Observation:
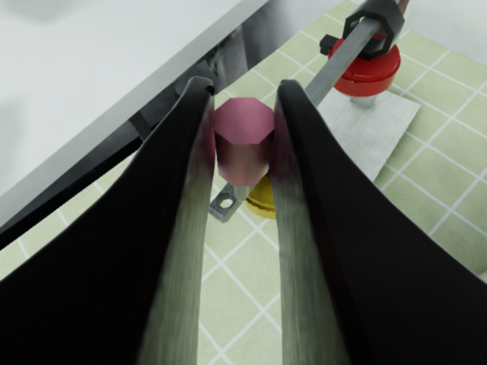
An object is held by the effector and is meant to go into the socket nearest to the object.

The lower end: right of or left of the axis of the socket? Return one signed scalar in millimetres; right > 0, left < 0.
6.2
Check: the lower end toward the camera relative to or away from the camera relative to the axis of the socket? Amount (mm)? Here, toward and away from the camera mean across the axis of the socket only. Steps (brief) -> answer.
Lower end at (241, 199), socket at (225, 200)
Gap along the axis ≈ 10.5 mm
Pushed straight in, it lands at (244, 209)
Its miss has a component of 15.7 px toward the camera
Scale that way ≈ 2.16 px/mm
Offset = 15.7 / 2.16 = 7.3 mm
Answer: Toward, 7.3 mm
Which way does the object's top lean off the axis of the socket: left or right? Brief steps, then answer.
Lower end at (241, 199)
30 mm back along its center line: (242, 158)
If it were straight, that would be at (229, 159)
The difference has a component of 13.2 px right
At about 3.33 px/mm, that's 13.2 / 3.33 = 4.0 mm
Its top leans asin(4.0 / 30) = 8° that way, so its lower end points left
Answer: Right
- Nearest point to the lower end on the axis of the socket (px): (220, 189)
